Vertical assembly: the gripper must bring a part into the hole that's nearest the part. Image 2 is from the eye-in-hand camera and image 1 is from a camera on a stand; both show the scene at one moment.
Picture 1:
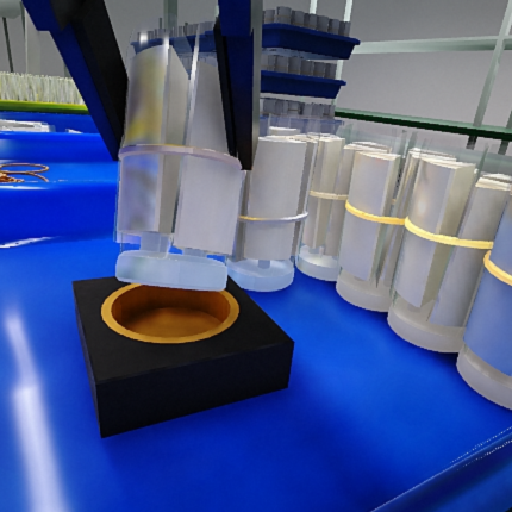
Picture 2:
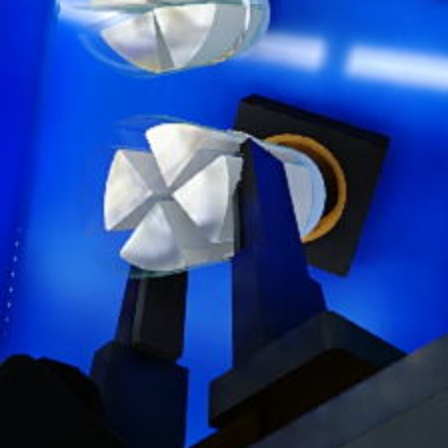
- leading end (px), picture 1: [171, 285]
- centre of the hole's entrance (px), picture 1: [172, 305]
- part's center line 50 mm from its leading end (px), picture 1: [187, 136]
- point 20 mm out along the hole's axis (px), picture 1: [172, 251]
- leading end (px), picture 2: [284, 195]
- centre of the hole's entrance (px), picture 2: [290, 189]
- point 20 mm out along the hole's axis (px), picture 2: [277, 206]
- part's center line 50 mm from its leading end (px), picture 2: [203, 194]
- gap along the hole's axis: 7.7 mm
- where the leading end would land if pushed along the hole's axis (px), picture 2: [289, 189]
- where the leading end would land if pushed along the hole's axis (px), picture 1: [171, 305]
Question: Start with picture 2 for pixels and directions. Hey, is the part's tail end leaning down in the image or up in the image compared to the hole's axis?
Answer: up
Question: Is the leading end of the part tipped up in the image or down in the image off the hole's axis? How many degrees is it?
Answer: down, 18 degrees
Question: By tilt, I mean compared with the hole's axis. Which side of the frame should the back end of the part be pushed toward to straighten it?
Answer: Right
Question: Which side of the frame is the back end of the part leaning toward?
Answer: Left
